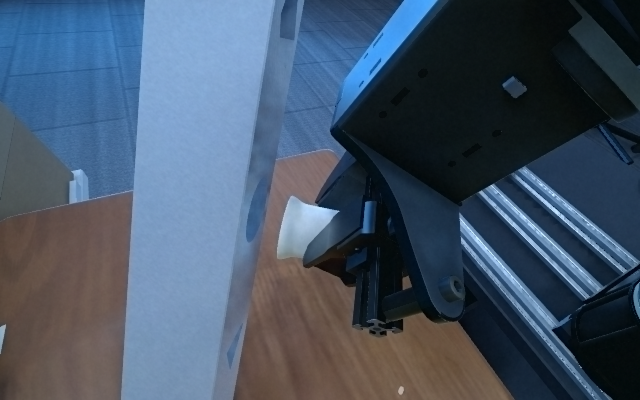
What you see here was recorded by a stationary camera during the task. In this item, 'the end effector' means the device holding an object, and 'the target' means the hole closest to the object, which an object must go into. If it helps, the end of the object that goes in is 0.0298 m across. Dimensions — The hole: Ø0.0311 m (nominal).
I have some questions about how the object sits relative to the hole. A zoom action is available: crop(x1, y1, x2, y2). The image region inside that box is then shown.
crop(210, 160, 350, 300)
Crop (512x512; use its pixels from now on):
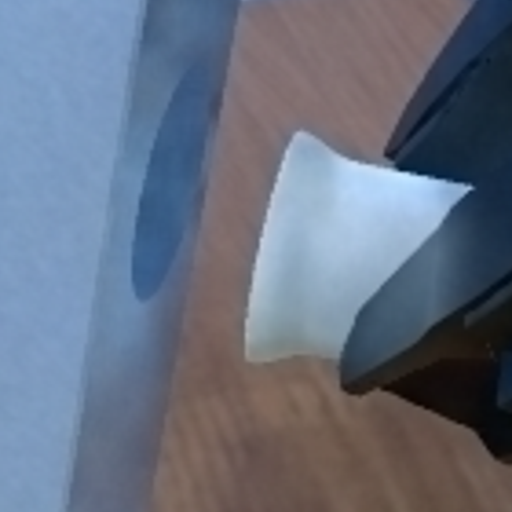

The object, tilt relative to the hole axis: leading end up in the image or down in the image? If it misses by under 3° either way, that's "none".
none
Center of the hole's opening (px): (174, 181)
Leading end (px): (275, 244)
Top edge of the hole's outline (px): (203, 64)
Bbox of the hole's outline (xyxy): [131, 62, 209, 301]
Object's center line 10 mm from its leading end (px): (351, 261)
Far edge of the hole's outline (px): (196, 189)
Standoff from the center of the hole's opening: 14.3 mm
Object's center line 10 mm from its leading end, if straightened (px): (351, 262)
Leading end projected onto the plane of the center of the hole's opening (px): (166, 220)
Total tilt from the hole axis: 1.2°
